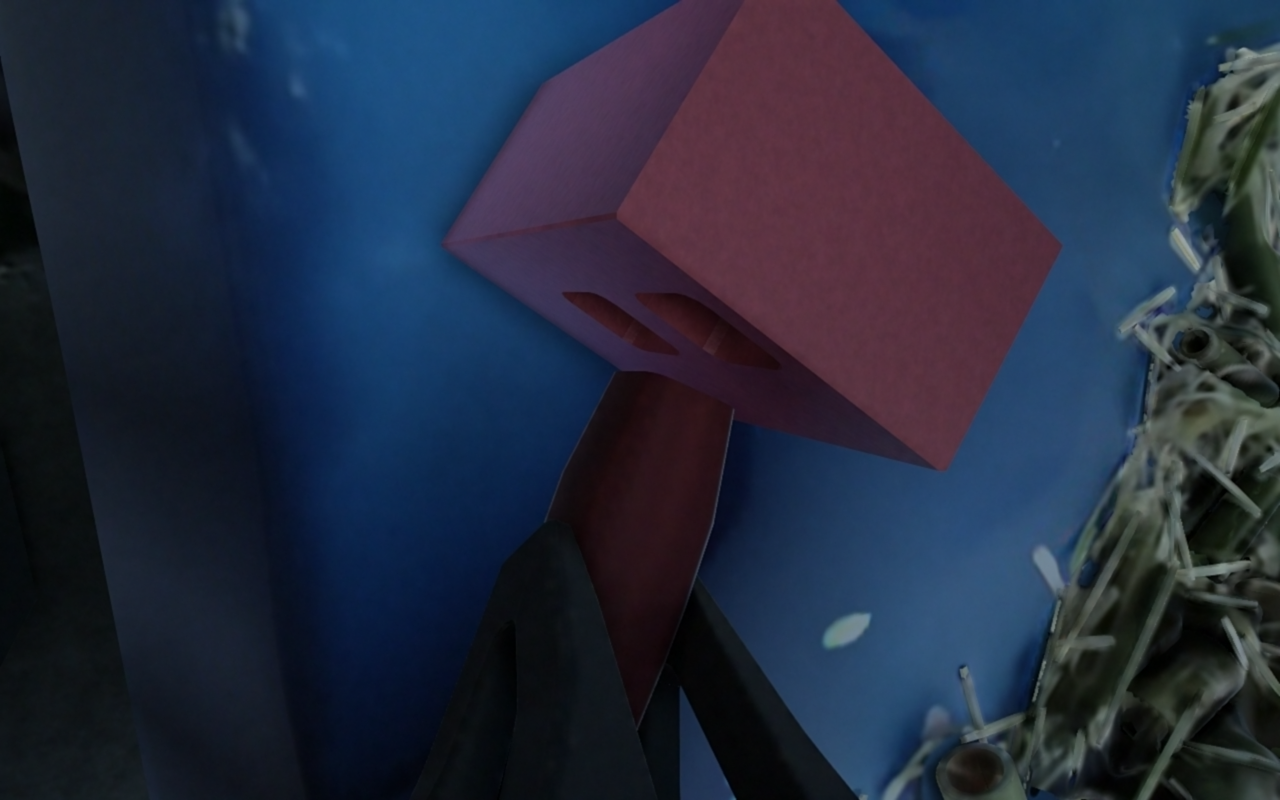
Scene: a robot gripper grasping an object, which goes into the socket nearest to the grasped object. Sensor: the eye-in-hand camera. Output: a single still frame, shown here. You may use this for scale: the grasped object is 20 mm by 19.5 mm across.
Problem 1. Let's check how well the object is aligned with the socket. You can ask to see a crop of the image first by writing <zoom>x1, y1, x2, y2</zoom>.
<zoom>360, 170, 820, 630</zoom>
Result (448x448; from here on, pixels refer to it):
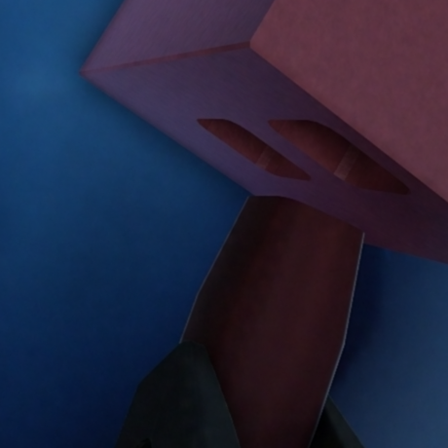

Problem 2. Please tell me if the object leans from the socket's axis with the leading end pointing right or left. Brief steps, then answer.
Leading end at (305, 214)
20 mm back along its center line: (263, 335)
If it were straight, that would be at (241, 325)
The difference has a component of 23.8 px right
At about 6.47 px/mm, that's 23.8 / 6.47 = 3.7 mm
Its rear end leans asin(3.7 / 20) = 11° that way, so its leading end points left
Final answer: left

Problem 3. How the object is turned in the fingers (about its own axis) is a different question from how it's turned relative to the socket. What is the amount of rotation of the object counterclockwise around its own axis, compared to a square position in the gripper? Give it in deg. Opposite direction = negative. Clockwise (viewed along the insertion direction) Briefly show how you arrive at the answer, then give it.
Across its leading end, its midline runs from (262, 195) to (345, 232)
Square in the fingers, that would run from (263, 195) to (345, 232)
So it's rolled about 1° counterclockwise
Final answer: 1

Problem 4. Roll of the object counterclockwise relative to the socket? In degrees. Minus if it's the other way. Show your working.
Across its leading end, its midline runs from (262, 195) to (345, 232)
Matched to the socket, that would run from (262, 195) to (345, 232)
So it's rolled about 0°
Final answer: 0

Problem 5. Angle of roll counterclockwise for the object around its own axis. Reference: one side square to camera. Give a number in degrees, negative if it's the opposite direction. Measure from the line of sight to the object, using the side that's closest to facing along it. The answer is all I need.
-29

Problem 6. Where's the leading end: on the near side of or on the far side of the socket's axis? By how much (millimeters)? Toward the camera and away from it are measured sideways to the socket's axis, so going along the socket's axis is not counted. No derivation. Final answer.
near side, 2.4 mm

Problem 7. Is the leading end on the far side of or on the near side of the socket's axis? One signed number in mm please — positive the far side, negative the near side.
-2.4

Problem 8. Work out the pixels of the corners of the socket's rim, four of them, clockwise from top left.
(259, 119), (321, 120), (422, 197), (350, 187)

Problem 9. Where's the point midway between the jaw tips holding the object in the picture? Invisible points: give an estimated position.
(232, 381)

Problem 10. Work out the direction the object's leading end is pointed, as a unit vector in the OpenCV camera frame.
[0.33, -0.93, 0.14]

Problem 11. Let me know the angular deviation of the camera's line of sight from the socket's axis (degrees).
76°

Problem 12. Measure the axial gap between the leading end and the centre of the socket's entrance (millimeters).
11.3 mm

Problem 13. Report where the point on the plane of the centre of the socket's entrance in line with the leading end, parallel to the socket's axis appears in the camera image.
(340, 154)
